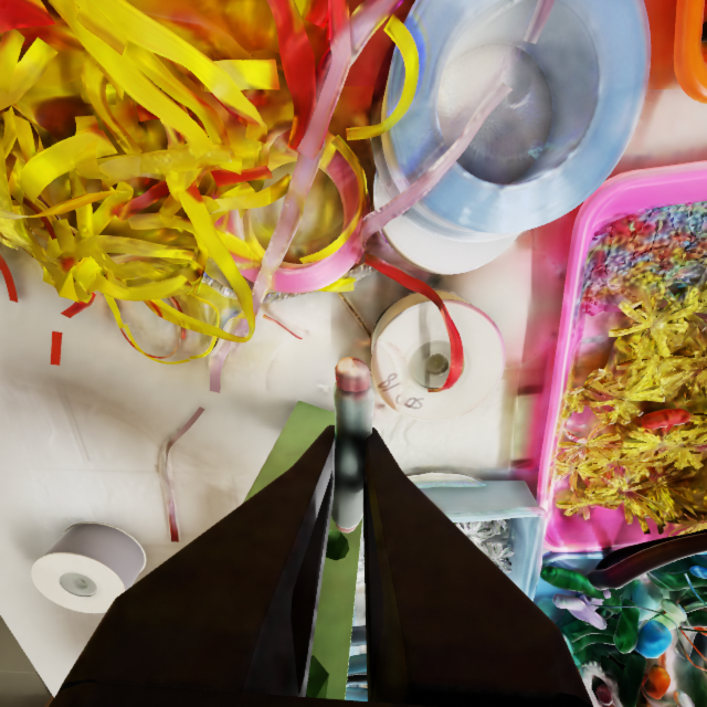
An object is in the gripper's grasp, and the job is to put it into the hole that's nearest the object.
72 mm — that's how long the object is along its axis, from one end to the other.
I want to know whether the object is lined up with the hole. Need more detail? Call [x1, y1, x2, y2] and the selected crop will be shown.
[260, 390, 450, 580]
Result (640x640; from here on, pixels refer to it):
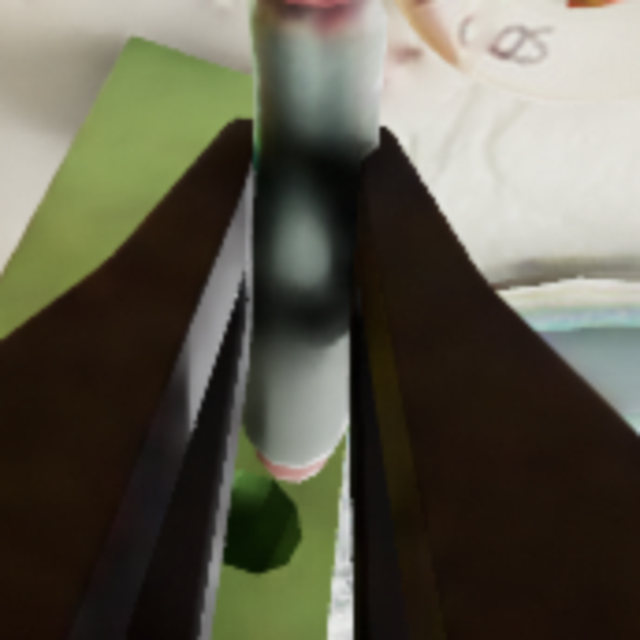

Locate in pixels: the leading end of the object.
(292, 459)

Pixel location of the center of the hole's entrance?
(250, 520)

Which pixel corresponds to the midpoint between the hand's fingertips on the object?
(308, 169)

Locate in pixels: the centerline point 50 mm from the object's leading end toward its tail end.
(308, 106)

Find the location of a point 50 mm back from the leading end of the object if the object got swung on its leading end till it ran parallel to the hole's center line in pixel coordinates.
(449, 106)

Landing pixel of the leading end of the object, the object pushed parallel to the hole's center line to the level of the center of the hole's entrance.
(264, 522)

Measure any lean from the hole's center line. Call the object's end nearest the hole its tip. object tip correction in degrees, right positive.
-14

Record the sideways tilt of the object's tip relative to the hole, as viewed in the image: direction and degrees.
Right, 14°

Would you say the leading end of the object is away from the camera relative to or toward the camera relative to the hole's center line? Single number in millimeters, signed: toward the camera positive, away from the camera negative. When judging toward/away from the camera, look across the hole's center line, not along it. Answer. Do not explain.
-1

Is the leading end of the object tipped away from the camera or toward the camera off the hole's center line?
away

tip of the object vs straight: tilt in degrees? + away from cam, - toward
+9°
